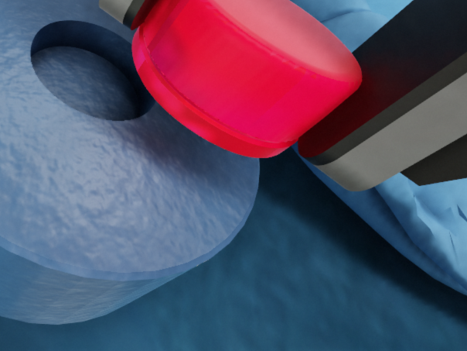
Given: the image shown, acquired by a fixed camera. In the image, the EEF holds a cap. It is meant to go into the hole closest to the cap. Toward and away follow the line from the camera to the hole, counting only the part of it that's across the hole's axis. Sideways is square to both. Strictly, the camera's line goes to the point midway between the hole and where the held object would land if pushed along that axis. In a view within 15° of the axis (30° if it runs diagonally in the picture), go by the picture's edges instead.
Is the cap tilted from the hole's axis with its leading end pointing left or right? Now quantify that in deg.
Left, 1.2°

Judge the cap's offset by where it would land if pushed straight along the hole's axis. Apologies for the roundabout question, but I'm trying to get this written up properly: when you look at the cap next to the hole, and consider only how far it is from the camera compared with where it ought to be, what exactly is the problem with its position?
It's too close to the camera

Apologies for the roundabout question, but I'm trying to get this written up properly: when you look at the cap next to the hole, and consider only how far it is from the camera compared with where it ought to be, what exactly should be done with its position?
Move it farther from the camera

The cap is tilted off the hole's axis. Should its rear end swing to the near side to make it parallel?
Yes

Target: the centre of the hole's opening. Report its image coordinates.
(96, 64)

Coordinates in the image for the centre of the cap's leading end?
(207, 81)

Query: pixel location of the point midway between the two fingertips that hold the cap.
(243, 42)

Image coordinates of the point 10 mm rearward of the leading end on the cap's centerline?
(244, 40)

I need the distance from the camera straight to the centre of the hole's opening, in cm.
8.0 cm

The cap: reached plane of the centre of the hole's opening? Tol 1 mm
No

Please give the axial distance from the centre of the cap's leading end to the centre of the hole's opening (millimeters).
17.5 mm

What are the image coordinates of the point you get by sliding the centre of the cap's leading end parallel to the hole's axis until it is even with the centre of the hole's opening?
(161, 134)
